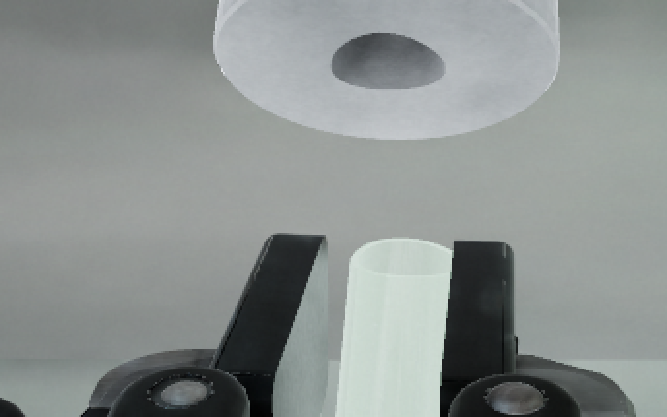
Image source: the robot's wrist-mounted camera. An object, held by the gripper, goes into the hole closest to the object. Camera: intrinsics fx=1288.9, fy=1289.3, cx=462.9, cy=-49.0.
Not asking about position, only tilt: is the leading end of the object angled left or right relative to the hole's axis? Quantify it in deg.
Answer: Right, 1.1°
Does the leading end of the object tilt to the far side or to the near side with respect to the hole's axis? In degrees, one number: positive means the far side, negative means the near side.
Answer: -1.3
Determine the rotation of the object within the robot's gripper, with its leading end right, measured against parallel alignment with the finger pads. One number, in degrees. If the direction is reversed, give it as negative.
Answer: 0.2
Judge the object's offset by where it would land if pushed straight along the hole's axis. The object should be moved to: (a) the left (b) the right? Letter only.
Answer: a
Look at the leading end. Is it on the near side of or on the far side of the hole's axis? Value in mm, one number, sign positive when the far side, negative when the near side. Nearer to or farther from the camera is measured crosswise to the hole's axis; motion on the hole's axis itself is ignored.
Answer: 5
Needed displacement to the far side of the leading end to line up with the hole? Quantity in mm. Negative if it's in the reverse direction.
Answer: -5
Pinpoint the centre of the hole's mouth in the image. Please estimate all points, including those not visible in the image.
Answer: (387, 63)
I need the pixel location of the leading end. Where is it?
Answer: (407, 259)
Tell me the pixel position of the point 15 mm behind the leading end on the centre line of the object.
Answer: (400, 376)
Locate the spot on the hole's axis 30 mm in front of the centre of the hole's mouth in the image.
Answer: (375, 273)
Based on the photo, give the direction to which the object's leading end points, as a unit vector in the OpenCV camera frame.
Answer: [0.04, -0.83, 0.55]
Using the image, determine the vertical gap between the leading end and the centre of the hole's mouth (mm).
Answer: 26 mm
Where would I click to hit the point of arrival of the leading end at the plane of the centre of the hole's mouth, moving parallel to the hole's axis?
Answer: (415, 83)
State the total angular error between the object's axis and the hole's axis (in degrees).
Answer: 1.7°
